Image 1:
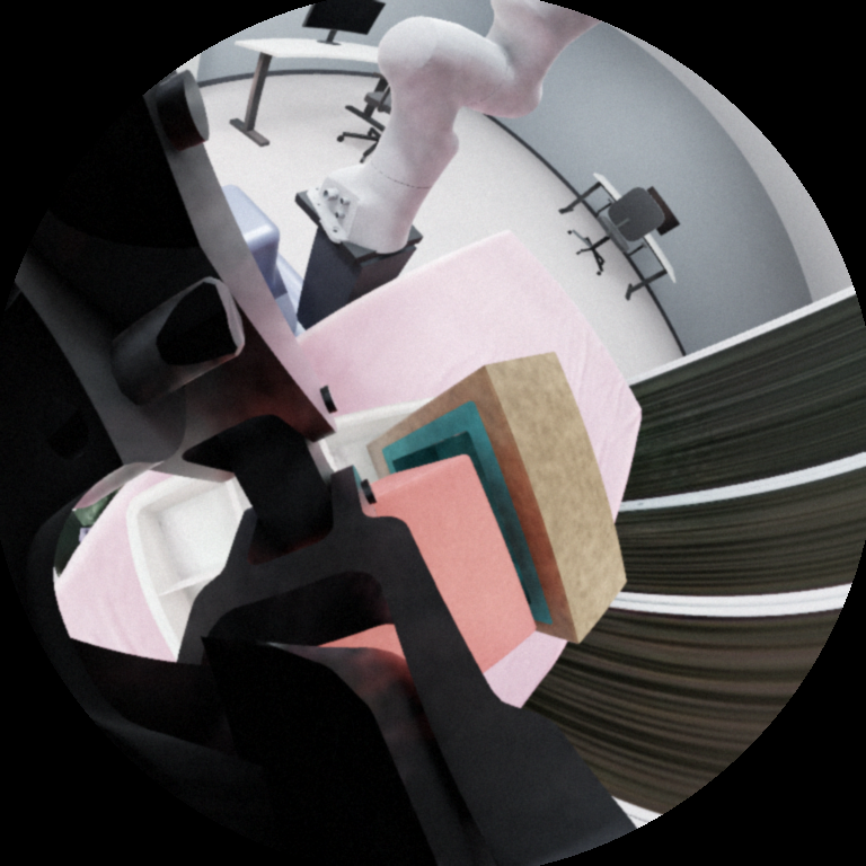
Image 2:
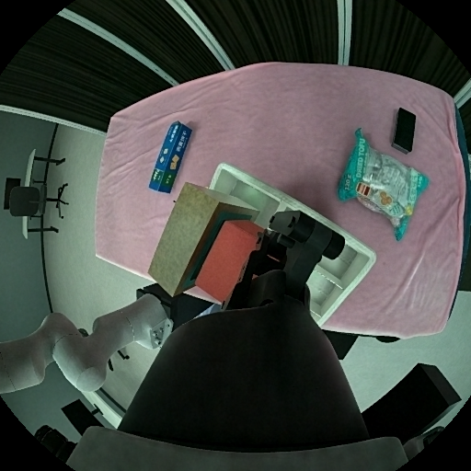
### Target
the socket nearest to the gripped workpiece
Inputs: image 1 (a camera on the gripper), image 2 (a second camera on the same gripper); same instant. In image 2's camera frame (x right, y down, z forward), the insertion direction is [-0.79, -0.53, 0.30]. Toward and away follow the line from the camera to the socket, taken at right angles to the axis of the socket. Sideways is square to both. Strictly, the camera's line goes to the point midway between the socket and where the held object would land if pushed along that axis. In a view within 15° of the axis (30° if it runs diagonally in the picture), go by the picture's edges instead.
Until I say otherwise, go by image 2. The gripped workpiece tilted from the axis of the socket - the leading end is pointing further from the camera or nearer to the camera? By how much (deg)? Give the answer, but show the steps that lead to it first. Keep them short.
If it were straight, the gripped workpiece would be seen about 72° from end-on
It's seen about 75° from end-on
Its back end leans 75 - 72 = 3° further from the camera, so its leading end points nearer to the camera
Answer: nearer, 3 deg
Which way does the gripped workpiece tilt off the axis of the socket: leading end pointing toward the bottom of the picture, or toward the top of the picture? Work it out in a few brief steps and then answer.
Leading end at (222, 248)
20 mm back along its center line: (238, 258)
If it were straight, that would be at (238, 259)
The difference has a component of 1.0 px toward the top of the picture
At about 0.98 px/mm, that's 1.0 / 0.98 = 1.0 mm
Its back end leans asin(1.0 / 20) = 3° that way, so its leading end points toward the bottom of the picture
Answer: down
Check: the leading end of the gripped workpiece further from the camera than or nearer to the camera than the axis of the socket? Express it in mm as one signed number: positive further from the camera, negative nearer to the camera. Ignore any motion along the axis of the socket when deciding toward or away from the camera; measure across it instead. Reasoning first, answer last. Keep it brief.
Image 2: leading end at (222, 248), socket at (220, 248)
Image 1: leading end at (456, 541), socket at (450, 523)
Let g be the gap along the axis, d the offset away from image 2's camera, and s the offset downward in image 2
s ≈ -1.3 mm
In image 2 it looks 1.7 mm out along the axis: 0.95 g + 0.32 d = 1.7
In image 1 it looks 7.6 mm across the axis (down is positive): -0.6 d - 0.8 s = 7.6
Solving: g = 5.5 mm, d = -10.9 mm
Answer: -10.9
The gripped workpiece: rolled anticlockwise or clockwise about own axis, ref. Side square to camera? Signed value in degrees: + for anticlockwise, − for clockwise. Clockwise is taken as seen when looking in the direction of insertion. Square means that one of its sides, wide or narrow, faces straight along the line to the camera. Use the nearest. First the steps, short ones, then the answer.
Across its leading end, its midline runs from (209, 274) to (237, 219)
Square to the camera, that would run from (205, 275) to (240, 221)
So it's rolled about 19° anticlockwise
Answer: 19
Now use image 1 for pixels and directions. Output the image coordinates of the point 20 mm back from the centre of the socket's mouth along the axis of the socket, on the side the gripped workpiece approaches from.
(412, 543)
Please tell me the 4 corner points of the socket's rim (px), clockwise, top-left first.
(391, 461), (468, 429), (532, 605), (439, 577)
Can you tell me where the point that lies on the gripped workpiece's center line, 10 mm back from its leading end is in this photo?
(436, 552)
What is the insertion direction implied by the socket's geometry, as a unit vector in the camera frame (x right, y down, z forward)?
[0.80, -0.29, 0.52]
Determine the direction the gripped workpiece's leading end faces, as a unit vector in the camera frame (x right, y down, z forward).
[0.82, -0.33, 0.47]
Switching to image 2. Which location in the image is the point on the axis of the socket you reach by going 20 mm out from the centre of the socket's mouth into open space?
(235, 258)
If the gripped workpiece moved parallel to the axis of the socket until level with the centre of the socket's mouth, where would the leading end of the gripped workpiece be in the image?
(218, 245)
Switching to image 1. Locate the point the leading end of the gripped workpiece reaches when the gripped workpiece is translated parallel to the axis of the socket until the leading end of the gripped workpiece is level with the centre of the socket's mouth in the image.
(466, 535)
